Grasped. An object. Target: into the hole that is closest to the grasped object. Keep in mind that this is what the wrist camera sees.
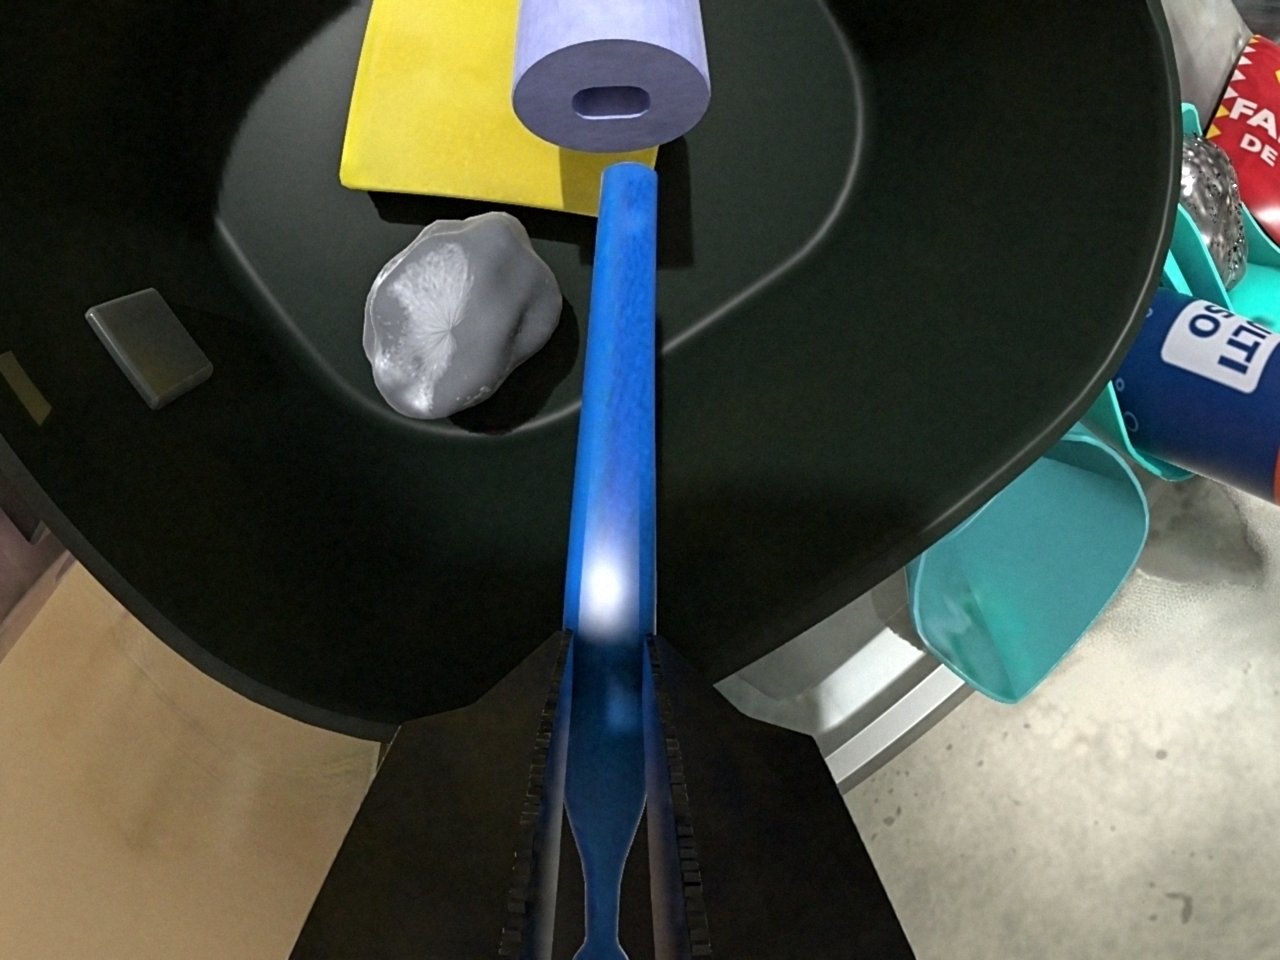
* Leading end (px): x=629, y=168
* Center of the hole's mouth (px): x=611, y=102
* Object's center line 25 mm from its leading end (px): x=623, y=305
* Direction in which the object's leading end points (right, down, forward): [0.03, -0.99, 0.10]
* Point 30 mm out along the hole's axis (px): x=615, y=255
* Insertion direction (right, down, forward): [-0.04, -1.00, 0.04]
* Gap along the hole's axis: 14 mm
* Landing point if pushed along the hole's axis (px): x=627, y=104
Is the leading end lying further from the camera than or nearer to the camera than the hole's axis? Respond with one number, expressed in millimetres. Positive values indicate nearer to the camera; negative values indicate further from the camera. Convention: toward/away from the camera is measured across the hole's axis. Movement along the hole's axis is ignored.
-1
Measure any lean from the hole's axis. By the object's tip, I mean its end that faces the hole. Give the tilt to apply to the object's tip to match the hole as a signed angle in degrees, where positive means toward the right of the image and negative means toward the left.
-4.0°
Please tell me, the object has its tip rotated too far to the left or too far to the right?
Too far to the right.
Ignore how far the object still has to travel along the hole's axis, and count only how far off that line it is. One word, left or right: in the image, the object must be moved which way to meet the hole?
left
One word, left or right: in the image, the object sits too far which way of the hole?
right
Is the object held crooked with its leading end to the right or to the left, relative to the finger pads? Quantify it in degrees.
0.1° left
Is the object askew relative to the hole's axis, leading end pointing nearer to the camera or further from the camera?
Further
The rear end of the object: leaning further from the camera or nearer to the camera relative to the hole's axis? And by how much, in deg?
3.6° nearer
